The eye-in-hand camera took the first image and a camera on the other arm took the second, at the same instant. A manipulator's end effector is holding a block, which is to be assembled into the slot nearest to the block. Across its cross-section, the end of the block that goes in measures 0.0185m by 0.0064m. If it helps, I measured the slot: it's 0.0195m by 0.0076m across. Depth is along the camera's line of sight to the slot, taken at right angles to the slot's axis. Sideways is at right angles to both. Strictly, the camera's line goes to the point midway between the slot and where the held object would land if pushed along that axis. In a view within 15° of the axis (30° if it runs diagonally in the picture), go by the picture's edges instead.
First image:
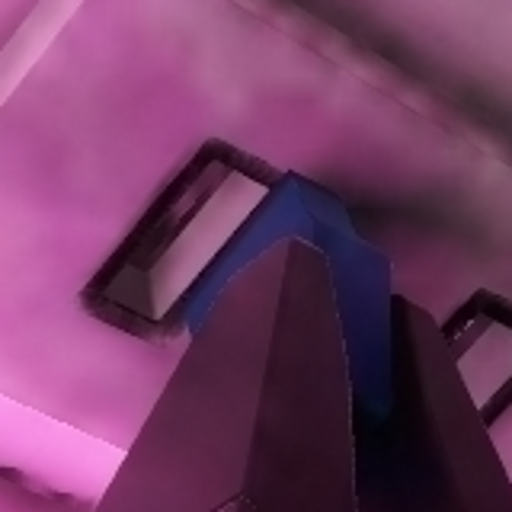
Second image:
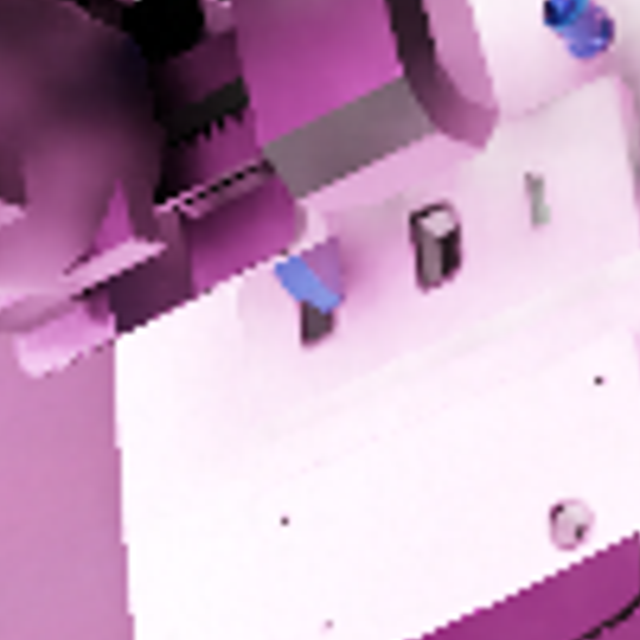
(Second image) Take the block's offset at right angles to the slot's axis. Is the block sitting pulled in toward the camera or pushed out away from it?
Pulled in toward the camera, 1.2 mm.

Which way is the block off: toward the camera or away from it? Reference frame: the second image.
Toward the camera, 1.2 mm.

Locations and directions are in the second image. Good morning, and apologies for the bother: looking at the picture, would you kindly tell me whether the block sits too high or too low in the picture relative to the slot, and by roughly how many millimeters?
Too high, by 7.4 mm
